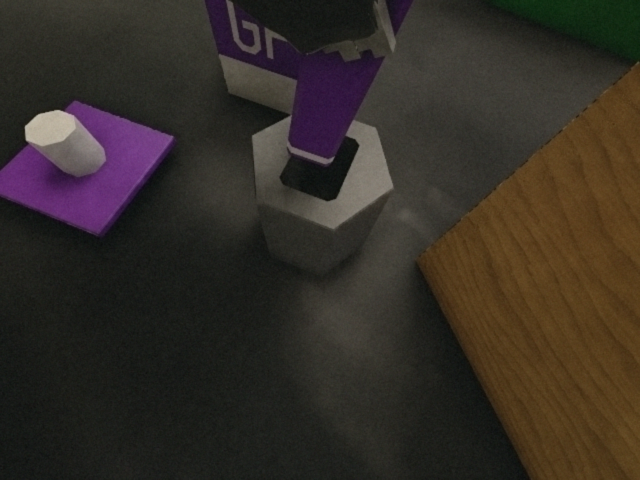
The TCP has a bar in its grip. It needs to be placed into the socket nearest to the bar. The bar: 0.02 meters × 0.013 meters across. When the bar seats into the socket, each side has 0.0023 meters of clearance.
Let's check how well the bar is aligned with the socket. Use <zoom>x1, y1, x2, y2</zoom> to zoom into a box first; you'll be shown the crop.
<zoom>200, 0, 450, 250</zoom>
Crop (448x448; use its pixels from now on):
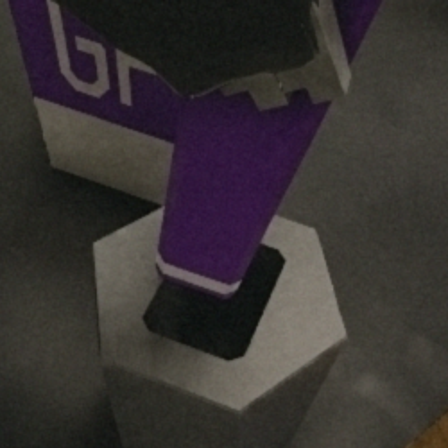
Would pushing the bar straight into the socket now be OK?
Not yet. Tilt the bar's upper end 8° left and 11° away from the camera, pivoting on its bottom. Turn it 8° clockwise, as seen from its upper end. Move the bar 2 mm right and 6 mm toward the camera. Then guide it straight in.
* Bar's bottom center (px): [207, 239]
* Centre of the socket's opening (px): [216, 288]
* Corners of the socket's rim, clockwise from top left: [196, 220], [289, 253], [240, 365], [136, 326]
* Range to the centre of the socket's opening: 8.9 cm
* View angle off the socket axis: 39°
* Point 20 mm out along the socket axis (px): [227, 189]
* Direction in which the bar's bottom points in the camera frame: [-0.19, 0.19, 0.96]
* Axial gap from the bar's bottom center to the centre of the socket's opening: 5 mm
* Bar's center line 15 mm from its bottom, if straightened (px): [213, 158]
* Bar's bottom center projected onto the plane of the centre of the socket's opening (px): [206, 258]
